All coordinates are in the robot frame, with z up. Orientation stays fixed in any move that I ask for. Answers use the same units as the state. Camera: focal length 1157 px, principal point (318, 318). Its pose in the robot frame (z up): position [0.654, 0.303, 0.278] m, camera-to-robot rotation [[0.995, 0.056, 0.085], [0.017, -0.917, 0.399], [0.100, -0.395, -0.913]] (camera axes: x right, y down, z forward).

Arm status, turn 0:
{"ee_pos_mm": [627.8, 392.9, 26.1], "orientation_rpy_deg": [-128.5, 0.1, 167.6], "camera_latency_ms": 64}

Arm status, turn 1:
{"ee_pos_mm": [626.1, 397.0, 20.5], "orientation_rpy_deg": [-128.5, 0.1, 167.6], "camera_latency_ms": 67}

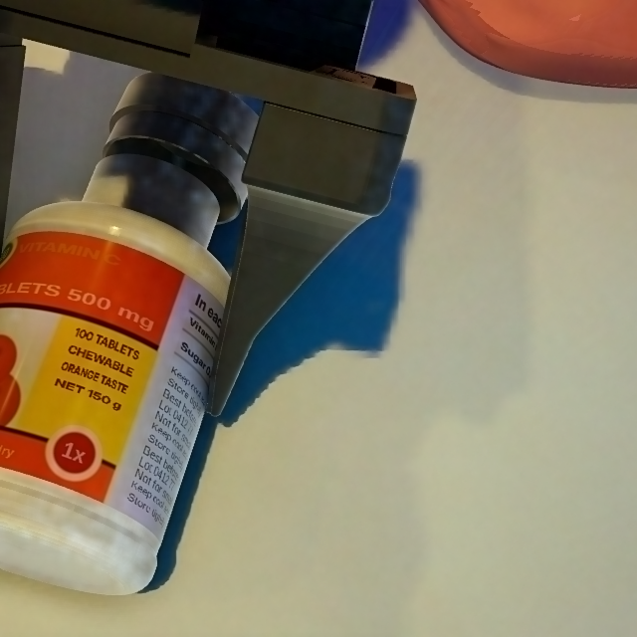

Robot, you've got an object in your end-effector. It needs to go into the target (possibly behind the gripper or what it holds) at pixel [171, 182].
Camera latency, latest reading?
67 ms
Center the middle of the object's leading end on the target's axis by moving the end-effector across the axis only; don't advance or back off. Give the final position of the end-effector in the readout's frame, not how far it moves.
[628.6, 396.2, 22.6]
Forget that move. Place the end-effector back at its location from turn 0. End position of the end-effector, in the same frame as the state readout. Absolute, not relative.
[627.8, 392.9, 26.1]
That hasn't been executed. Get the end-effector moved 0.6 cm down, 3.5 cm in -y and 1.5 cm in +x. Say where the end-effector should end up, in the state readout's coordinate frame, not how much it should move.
[641.1, 362.0, 14.5]
